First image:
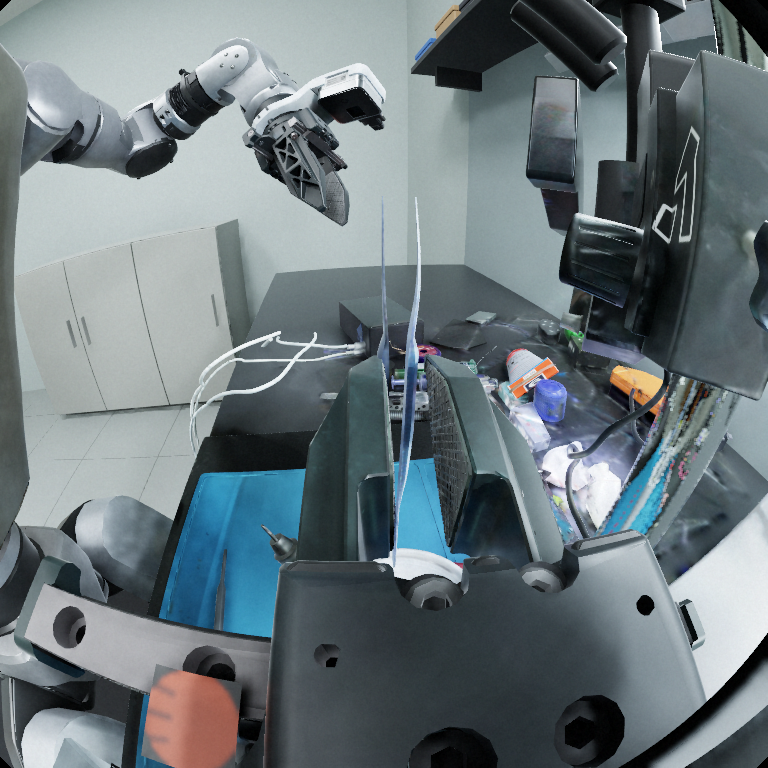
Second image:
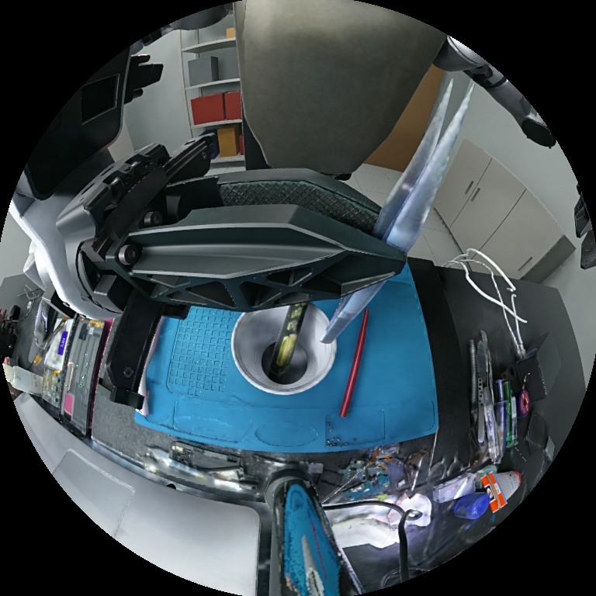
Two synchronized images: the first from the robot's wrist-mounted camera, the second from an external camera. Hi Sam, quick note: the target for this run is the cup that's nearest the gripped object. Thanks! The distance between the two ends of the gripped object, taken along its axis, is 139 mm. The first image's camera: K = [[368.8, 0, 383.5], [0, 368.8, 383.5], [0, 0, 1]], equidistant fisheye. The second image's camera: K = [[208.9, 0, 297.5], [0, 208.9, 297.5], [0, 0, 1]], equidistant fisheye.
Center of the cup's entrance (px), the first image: [402, 616]
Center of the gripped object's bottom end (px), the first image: [394, 560]
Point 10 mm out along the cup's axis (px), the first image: [403, 606]
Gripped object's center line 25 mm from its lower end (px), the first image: [395, 525]
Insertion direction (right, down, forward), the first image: [0.01, 0.87, 0.49]
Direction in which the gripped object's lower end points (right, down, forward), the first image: [0.00, 0.88, 0.48]
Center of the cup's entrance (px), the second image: [284, 340]
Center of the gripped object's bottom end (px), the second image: [325, 342]
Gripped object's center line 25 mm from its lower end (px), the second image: [335, 328]
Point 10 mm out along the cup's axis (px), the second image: [284, 335]
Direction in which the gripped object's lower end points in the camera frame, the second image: [-0.09, 0.50, 0.86]
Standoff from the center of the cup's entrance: 2 mm
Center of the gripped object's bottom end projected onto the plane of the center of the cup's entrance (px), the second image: [325, 343]
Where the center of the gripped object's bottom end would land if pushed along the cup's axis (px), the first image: [394, 562]

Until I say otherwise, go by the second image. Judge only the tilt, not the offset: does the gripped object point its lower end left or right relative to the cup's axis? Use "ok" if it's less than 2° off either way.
ok

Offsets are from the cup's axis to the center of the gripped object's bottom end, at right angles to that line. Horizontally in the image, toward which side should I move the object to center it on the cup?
The left.

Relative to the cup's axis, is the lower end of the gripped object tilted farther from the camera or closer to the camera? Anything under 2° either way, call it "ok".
ok
